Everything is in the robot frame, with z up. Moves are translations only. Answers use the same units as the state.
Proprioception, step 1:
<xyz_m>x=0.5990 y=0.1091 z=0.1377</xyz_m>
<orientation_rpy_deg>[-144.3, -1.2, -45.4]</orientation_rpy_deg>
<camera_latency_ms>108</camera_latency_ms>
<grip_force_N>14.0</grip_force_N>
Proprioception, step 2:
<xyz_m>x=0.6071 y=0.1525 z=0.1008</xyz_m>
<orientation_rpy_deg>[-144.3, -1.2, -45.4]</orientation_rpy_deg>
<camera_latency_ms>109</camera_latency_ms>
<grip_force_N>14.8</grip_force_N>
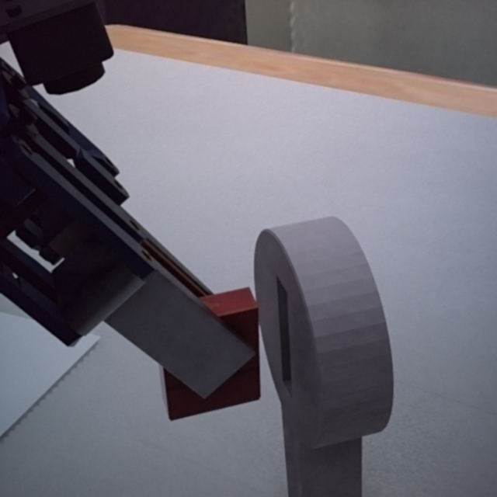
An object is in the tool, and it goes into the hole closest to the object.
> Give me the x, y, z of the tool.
x=0.6071 y=0.1525 z=0.1008

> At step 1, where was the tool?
x=0.5990 y=0.1091 z=0.1377
